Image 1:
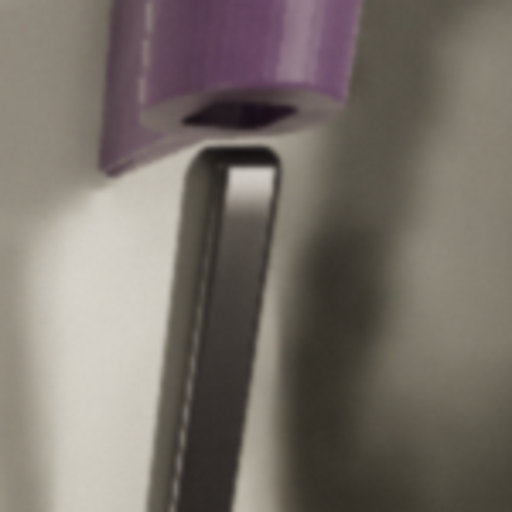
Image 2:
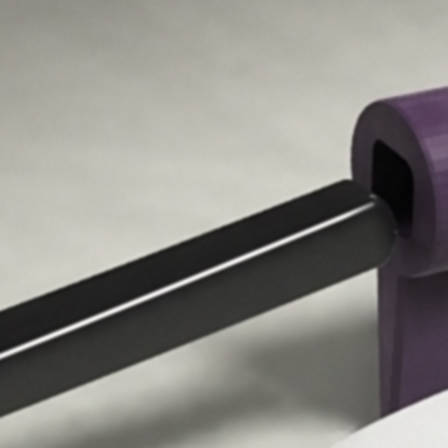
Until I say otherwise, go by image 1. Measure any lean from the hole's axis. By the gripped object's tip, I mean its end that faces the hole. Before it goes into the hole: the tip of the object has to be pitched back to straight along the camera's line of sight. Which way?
Away from the lens
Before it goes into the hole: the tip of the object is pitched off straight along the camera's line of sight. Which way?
Toward the lens
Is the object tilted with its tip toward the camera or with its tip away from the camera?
It's tilted 8° with its tip toward the camera.
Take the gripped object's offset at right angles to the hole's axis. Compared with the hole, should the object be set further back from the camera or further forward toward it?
Further forward
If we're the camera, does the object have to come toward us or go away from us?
toward us
